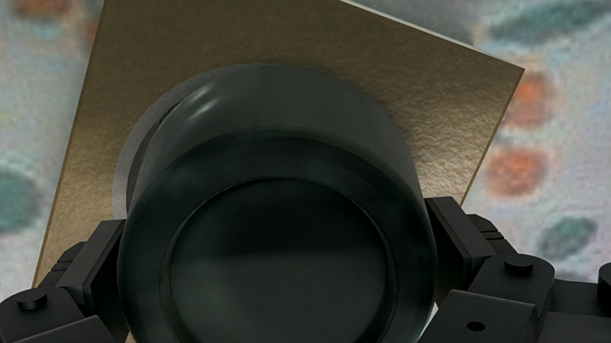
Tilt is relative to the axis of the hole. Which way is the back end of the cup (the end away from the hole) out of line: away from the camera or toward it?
Toward it

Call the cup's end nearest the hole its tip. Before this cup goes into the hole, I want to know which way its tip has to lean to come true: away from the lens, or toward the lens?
Toward the lens

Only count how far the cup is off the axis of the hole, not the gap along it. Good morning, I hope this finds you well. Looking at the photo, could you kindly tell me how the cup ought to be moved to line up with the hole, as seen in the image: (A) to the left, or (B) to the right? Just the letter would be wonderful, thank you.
A

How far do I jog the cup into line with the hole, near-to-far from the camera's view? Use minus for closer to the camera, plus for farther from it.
+6.2 mm

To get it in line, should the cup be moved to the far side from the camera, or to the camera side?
To the far side from the camera, 6.2 mm.
